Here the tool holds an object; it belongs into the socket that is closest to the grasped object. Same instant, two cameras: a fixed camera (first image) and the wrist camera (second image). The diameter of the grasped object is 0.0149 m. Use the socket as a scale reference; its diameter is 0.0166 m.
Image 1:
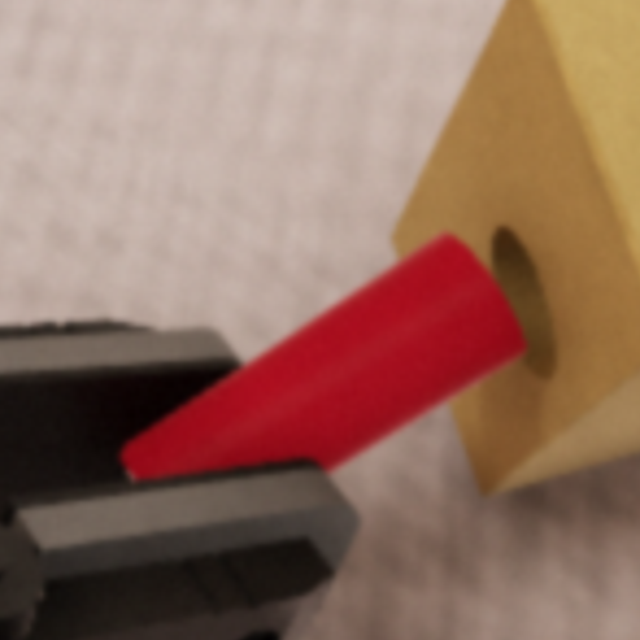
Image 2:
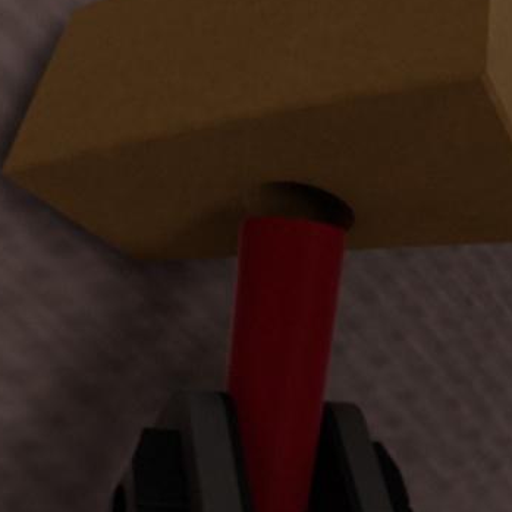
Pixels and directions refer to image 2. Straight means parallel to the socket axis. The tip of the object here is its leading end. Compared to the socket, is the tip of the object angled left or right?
Left.
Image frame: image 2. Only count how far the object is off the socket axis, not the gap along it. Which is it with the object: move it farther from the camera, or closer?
Move it farther from the camera, 2.3 mm.
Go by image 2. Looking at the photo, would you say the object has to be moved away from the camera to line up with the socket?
Yes
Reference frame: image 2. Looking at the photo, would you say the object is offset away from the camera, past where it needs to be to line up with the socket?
No
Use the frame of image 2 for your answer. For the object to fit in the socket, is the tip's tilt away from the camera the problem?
No
